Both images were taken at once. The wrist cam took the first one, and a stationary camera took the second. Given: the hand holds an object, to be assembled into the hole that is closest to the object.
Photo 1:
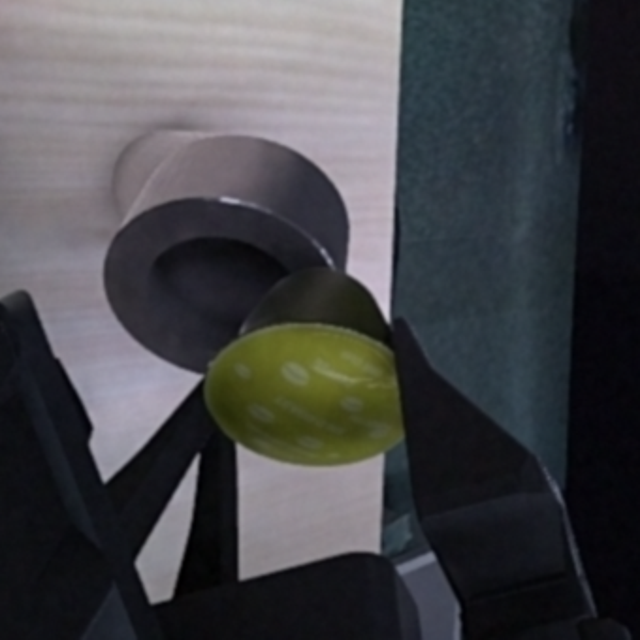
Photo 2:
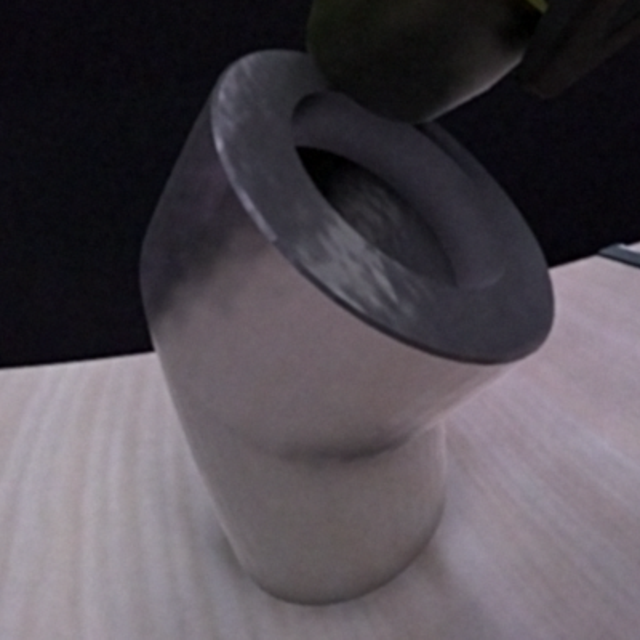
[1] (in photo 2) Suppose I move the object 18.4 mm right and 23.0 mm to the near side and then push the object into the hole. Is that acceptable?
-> Yes. It's already straight, so go ahead.
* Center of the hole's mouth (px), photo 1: (223, 298)
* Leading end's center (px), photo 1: (323, 303)
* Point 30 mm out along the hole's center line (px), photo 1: (197, 378)
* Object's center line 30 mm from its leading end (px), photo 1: (313, 385)
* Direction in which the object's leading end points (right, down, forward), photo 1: [0.03, -0.55, 0.84]
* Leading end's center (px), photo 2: (361, 82)
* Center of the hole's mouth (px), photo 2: (407, 179)
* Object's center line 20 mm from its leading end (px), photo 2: (420, 8)
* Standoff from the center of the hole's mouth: 0.3 mm
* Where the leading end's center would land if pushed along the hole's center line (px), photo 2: (360, 83)
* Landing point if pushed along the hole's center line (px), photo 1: (323, 302)
